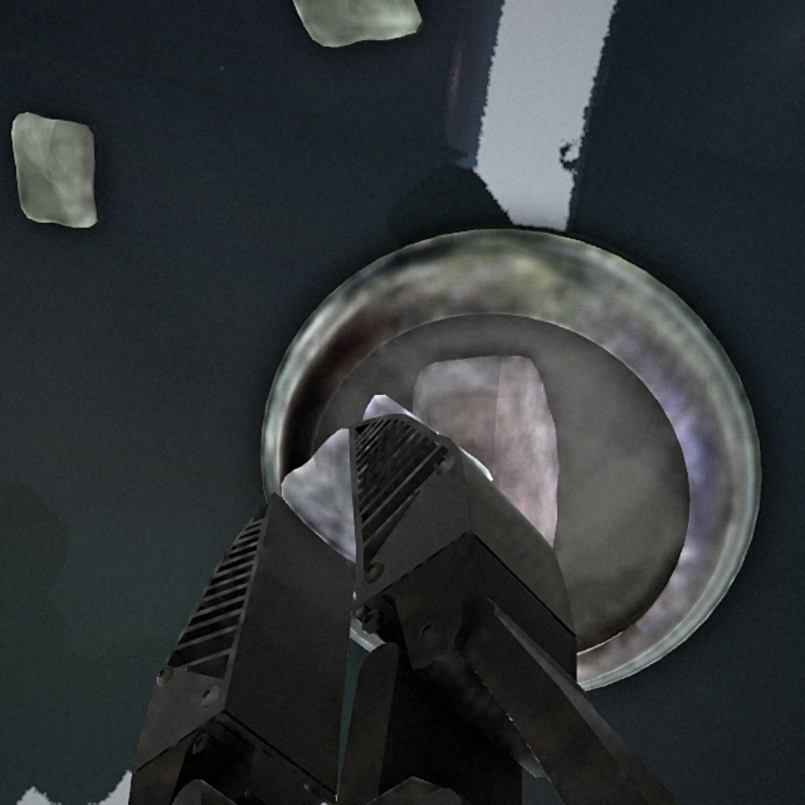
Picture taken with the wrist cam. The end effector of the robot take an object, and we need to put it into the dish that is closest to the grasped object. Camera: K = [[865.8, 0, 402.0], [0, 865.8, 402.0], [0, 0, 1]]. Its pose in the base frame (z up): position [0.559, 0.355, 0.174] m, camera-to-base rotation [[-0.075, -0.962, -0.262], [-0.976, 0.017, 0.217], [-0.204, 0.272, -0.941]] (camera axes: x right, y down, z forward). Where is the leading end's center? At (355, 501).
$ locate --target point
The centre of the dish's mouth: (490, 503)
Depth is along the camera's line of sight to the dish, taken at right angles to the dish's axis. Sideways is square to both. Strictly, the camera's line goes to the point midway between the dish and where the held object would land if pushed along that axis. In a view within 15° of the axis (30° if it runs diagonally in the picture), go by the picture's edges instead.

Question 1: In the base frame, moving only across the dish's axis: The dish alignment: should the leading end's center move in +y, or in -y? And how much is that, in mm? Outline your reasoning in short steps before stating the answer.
Move right ≈ 27.8 mm, along [-0.46, -0.89, 0.00]
Move away from the camera ≈ -9.3 mm, along [-0.89, 0.46, 0.00]
y: 27.8 × -0.89 + -9.3 × 0.46 = -29.0 mm
Answer: -y, 29.0 mm
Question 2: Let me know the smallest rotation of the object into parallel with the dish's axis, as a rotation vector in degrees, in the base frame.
[-7, 4, 0]
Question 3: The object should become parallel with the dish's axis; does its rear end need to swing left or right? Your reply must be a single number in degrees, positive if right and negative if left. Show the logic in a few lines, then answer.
Leading end at (355, 501)
10 mm back along its center line: (349, 522)
If it were straight, that would be at (343, 519)
The difference has a component of 6.6 px right
At about 4.67 px/mm, that's 6.6 / 4.67 = 1.4 mm
Its rear end leans asin(1.4 / 10) = 8° that way, so its leading end points left
Answer: -8
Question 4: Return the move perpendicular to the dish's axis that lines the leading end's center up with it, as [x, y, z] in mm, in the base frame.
[-4.6, -28.9, 0.0]
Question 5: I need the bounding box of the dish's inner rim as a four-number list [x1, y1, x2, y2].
[304, 311, 694, 674]
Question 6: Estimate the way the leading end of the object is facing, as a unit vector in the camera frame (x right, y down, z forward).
[0.08, -0.33, 0.94]
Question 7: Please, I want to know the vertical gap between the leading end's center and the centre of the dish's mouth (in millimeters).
10.9 mm
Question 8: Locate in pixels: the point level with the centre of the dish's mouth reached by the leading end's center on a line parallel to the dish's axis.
(367, 484)
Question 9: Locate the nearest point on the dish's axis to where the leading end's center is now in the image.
(484, 522)
